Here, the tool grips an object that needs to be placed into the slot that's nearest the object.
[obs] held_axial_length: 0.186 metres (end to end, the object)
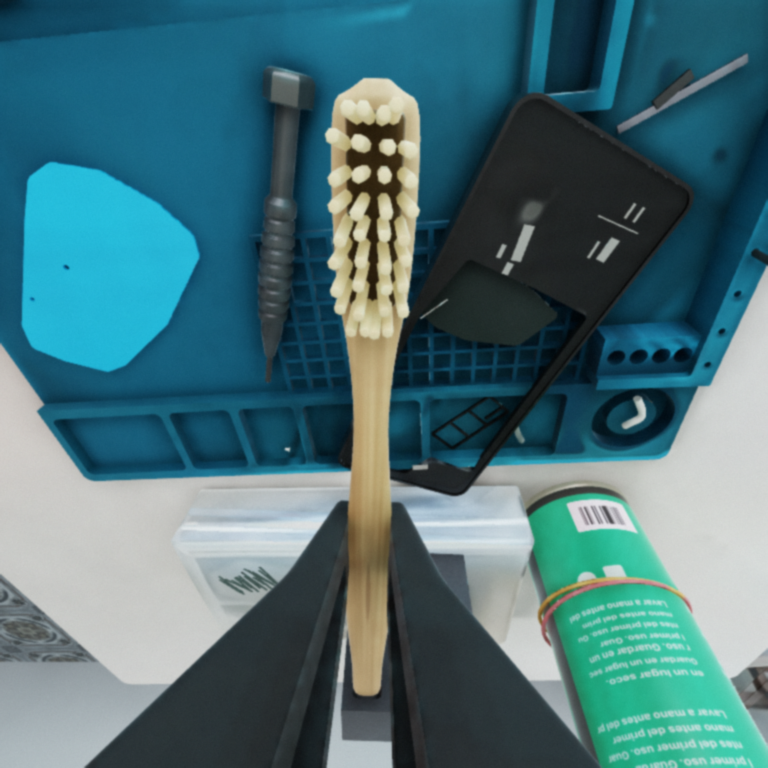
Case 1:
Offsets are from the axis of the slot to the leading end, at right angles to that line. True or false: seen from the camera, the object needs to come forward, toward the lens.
False

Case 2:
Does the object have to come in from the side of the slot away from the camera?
No
